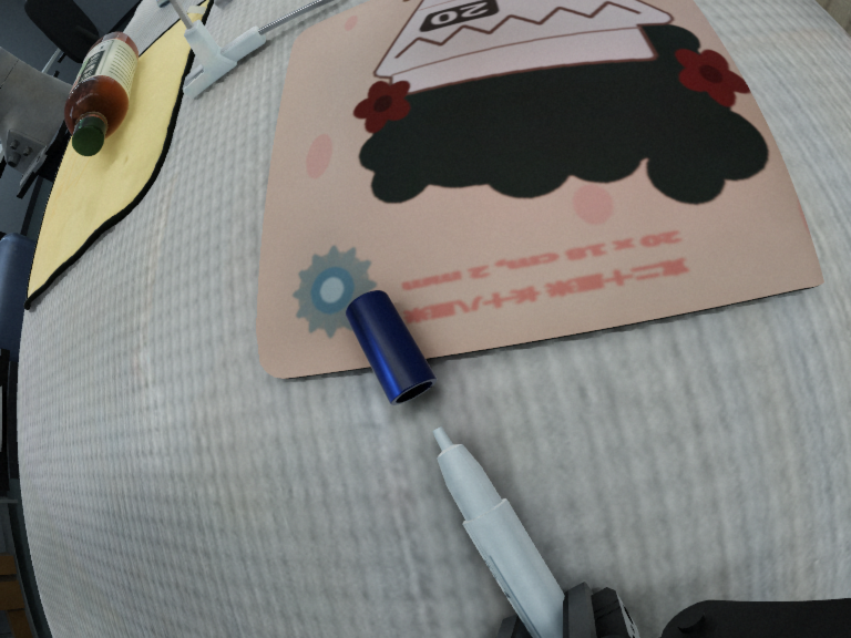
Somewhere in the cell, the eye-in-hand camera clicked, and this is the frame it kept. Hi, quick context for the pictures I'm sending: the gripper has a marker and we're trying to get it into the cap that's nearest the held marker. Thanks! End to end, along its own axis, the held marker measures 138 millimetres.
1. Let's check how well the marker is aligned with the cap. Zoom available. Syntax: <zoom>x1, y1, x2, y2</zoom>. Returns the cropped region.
<zoom>330, 350, 510, 530</zoom>
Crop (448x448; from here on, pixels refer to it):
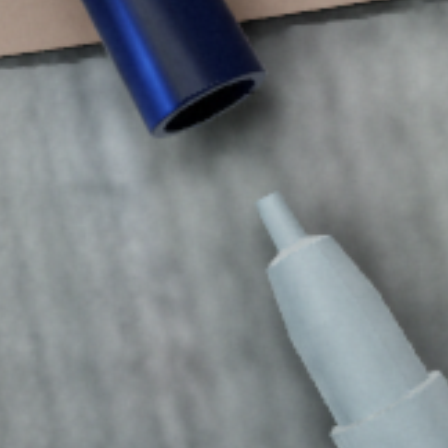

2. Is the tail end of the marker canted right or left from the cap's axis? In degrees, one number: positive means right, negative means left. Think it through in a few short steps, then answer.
Leading end at (266, 197)
20 mm back along its center line: (355, 353)
If it were straight, that would be at (356, 352)
The difference has a component of 0.5 px left
At about 9.23 px/mm, that's 0.5 / 9.23 = 0.1 mm
Its tail end leans asin(0.1 / 20) = 0° that way
Answer: 0

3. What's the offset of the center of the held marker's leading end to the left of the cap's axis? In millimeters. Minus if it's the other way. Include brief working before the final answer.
Leading end at (266, 197), cap at (210, 106)
Gap along the axis ≈ 11.8 mm
Pushed straight in, it lands at (215, 107)
Its miss has a component of 4.3 px right
Scale that way ≈ 8.89 px/mm
Offset = 4.3 / 8.89 = 0.5 mm
Answer: -0.5

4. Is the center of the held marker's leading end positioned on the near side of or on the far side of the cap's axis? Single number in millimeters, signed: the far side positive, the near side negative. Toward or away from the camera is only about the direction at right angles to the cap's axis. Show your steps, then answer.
Leading end at (266, 197), cap at (210, 106)
Gap along the axis ≈ 11.8 mm
Pushed straight in, it lands at (215, 107)
Its miss has a component of 4.1 px to the far side
Scale that way ≈ 1.85 px/mm
Offset = 4.1 / 1.85 = 2.2 mm
Answer: 2.2
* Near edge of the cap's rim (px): (204, 96)
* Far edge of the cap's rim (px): (215, 115)
